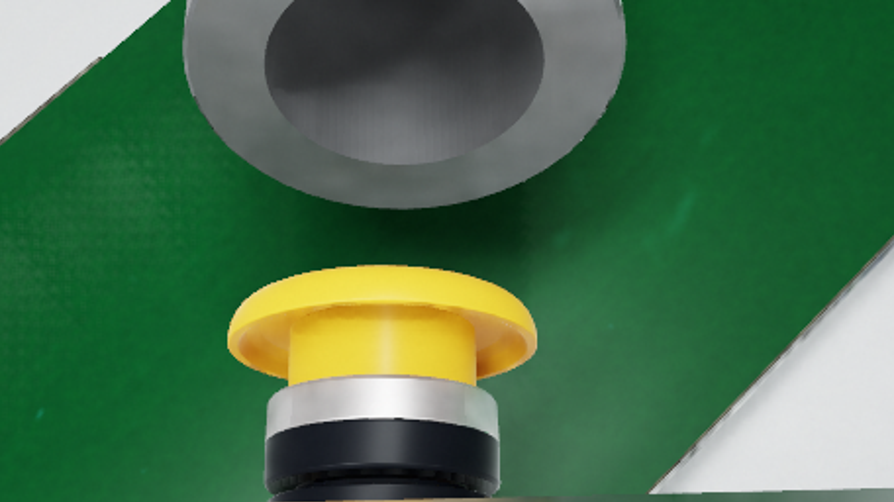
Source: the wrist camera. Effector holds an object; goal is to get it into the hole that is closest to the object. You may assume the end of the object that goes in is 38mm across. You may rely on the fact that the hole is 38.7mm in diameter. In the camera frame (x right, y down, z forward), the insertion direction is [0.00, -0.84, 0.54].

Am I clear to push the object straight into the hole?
Not yet. Swing the object's rear end 15.6 degrees towards the camera, pivoting on its leading end. Shift the object 3 mm right and 3 mm towards the camera. Then push it straight in.
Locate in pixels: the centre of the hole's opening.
[404, 71]
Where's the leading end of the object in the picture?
[382, 306]
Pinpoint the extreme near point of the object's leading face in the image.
[379, 254]
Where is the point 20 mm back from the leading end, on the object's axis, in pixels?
[382, 464]
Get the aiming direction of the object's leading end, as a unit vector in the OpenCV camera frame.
[0.00, -0.96, 0.30]
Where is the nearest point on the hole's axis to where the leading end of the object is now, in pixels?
[408, 292]
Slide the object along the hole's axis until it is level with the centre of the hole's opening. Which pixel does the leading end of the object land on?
[381, 87]
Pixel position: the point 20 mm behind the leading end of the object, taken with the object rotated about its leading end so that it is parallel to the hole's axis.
[382, 448]
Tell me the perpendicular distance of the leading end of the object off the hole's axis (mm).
4 mm
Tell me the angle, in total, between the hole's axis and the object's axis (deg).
15.6 degrees
